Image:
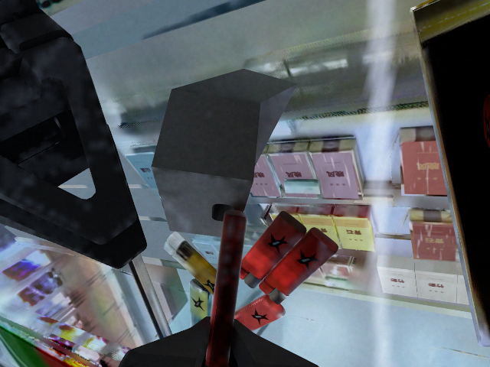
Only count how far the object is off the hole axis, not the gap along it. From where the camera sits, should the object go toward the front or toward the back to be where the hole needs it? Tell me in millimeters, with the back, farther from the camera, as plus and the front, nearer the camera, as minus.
+16.4 mm
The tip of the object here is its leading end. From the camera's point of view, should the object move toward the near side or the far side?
Toward the far side.
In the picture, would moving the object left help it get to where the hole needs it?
Yes
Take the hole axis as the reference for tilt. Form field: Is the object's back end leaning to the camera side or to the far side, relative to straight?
The back end leans 27.5° to the far side.
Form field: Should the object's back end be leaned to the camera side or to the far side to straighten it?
The back end should be leaned 27.5° to the camera side.
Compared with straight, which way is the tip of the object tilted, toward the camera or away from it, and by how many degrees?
Toward the camera, 27.5°
